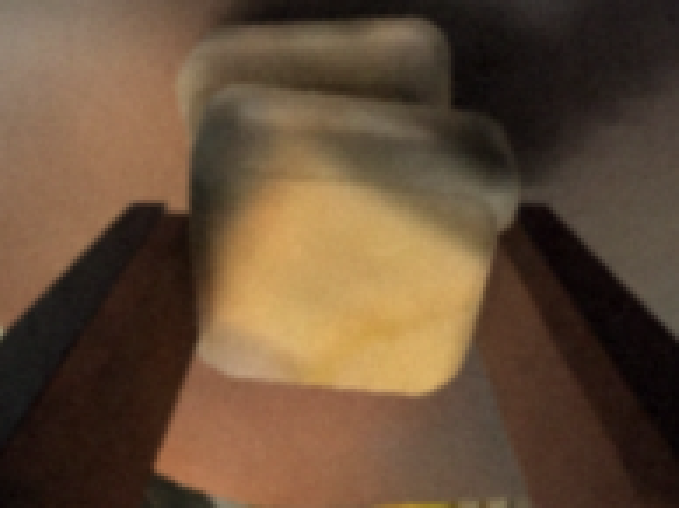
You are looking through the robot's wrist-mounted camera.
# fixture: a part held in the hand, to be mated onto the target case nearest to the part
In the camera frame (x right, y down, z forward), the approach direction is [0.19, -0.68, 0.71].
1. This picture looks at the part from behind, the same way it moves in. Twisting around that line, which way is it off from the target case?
Clockwise.
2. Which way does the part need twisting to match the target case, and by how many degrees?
Counterclockwise, 13°
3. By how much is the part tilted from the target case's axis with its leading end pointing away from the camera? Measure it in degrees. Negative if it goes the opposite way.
4
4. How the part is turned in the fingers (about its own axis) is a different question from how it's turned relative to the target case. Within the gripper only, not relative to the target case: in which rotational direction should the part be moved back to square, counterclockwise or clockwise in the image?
Counterclockwise
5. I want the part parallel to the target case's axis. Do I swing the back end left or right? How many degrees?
9 deg left
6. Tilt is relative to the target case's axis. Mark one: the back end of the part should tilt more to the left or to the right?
left
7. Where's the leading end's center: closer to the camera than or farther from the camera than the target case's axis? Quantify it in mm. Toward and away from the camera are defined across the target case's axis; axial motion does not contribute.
2.0 mm closer
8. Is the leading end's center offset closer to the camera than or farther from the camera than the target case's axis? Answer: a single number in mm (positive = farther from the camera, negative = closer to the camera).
-2.0
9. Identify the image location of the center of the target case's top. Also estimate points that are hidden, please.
(310, 191)
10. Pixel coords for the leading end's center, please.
(340, 225)
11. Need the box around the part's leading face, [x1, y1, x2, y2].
[200, 74, 518, 339]
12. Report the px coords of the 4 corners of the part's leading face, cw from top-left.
(201, 74), (518, 111), (446, 339), (200, 314)
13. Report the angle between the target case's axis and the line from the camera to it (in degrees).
35
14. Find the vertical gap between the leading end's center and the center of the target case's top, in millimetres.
7.4
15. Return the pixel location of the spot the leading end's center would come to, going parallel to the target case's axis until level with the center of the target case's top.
(351, 190)
